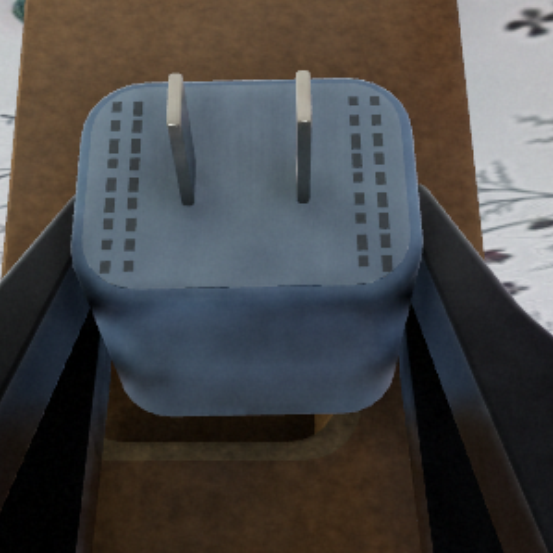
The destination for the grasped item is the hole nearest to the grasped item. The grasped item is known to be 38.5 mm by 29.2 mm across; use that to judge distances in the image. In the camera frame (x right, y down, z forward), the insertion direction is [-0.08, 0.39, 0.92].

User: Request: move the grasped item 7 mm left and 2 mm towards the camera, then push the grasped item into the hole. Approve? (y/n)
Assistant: No. Swing the grasped item's tail end 7 deg right and 5 deg towards the camera, pivoting on its leading end. Then make that move, and push it straight in.

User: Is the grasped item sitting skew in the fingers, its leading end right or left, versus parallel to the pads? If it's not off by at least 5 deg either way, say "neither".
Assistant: neither

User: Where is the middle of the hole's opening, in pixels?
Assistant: (206, 341)

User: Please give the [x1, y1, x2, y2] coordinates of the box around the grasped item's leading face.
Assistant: [118, 229, 397, 420]

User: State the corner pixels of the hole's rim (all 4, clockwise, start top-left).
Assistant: (80, 246), (332, 250), (340, 441), (68, 442)

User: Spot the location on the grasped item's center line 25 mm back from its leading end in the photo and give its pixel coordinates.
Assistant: (250, 239)

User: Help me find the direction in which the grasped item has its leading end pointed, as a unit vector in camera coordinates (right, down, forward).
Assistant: [0.02, 0.49, 0.87]

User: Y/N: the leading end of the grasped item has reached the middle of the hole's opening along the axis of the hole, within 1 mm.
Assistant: no

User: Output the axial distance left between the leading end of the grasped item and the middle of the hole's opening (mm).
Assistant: 8

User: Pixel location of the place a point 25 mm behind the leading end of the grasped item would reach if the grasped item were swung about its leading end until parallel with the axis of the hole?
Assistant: (272, 260)

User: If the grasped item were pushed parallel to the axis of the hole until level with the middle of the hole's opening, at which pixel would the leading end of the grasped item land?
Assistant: (253, 336)

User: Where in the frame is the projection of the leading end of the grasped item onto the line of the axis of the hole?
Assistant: (208, 326)
